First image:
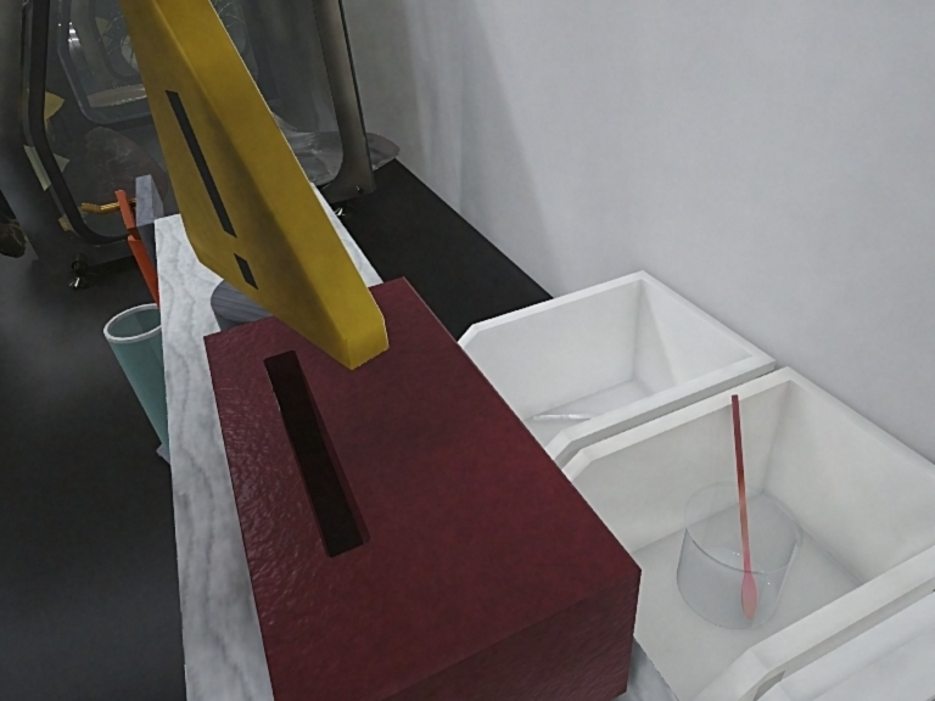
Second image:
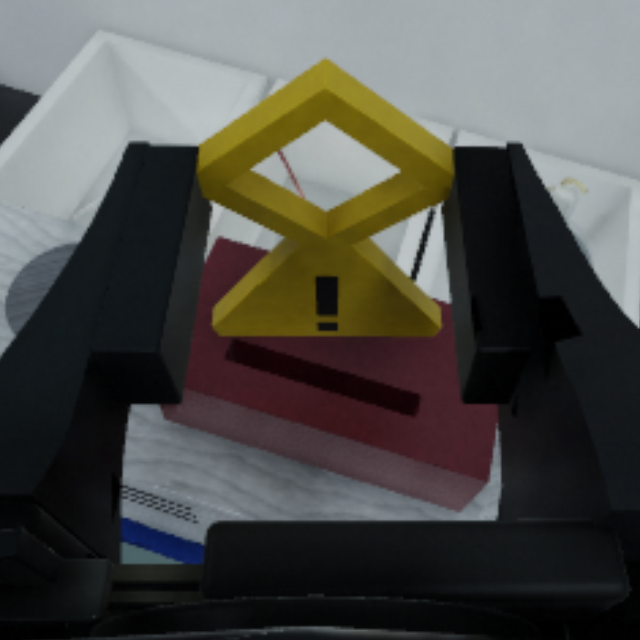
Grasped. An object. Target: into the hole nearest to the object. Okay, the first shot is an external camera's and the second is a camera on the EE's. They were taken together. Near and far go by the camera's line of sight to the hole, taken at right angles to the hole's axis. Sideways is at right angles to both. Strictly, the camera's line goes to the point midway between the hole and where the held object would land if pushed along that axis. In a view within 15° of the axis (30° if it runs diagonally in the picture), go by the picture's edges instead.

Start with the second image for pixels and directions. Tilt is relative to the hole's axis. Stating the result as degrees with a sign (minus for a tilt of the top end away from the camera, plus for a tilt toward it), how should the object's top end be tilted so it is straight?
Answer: -3°
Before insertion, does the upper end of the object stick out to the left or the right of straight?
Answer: left
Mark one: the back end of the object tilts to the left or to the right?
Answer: left
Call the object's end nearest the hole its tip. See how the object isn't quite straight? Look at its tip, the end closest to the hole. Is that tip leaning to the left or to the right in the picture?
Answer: Right
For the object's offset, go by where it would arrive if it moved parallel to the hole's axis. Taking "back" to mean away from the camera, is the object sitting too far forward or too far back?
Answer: too far back
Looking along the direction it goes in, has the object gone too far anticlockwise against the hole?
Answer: Yes
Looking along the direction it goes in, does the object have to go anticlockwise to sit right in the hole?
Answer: No
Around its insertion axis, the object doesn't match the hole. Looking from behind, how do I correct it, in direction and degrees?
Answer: Clockwise by 16°
